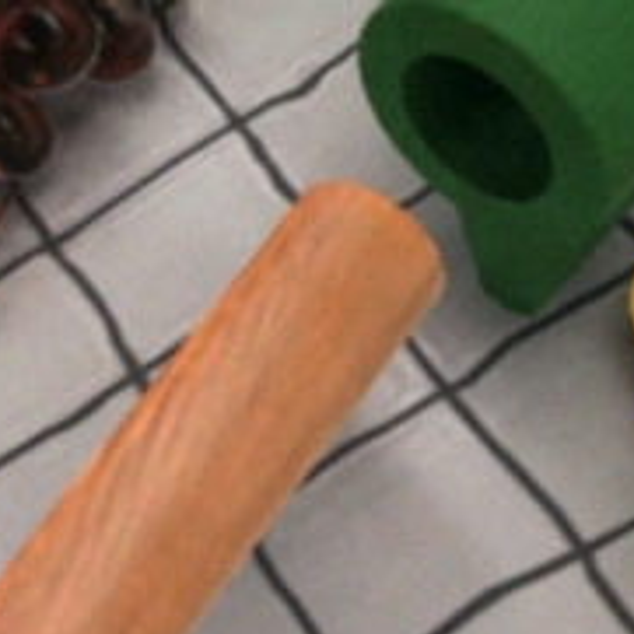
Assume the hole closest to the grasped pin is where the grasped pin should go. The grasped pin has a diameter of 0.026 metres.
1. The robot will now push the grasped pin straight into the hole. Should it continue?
No. Swing the grasped pin's rear end 4.6 degrees left and 8.0 degrees away from the camera, pivoting on its leading end. Then slide it straight in.
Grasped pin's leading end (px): (373, 241)
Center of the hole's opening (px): (474, 130)
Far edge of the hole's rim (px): (443, 164)
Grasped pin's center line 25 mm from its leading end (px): (282, 360)
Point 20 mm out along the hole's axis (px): (392, 220)
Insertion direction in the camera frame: [0.67, -0.73, 0.13]
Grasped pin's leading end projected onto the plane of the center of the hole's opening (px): (474, 130)
